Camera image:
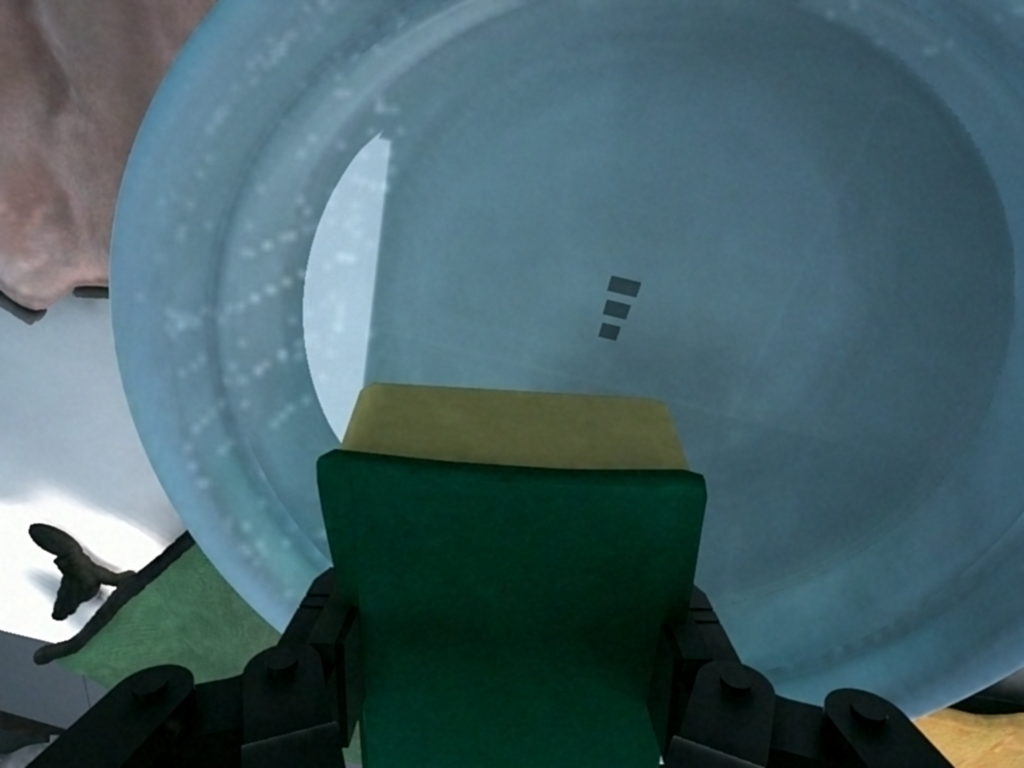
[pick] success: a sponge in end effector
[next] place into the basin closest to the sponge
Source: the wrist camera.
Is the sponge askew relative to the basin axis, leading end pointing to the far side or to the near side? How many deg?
far side, 4.7°
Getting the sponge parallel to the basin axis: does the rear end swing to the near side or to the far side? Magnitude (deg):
far side, 4.7°
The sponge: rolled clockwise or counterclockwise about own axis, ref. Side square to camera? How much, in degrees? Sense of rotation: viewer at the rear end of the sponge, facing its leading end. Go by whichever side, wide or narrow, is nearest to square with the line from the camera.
counterclockwise, 1.5°
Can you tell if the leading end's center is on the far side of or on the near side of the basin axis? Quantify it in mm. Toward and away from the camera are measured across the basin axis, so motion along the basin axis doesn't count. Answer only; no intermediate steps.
far side, 15 mm
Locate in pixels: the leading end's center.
(511,562)
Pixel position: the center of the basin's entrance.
(617,429)
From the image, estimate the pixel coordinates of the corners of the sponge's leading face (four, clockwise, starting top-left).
(357,379), (675,390), (628,700), (389,690)
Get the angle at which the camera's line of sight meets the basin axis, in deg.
35.9°
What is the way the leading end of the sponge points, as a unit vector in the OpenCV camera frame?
[0.04, -0.46, 0.89]
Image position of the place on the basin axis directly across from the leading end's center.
(618,525)
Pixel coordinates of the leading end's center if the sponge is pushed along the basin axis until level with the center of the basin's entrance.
(527,465)
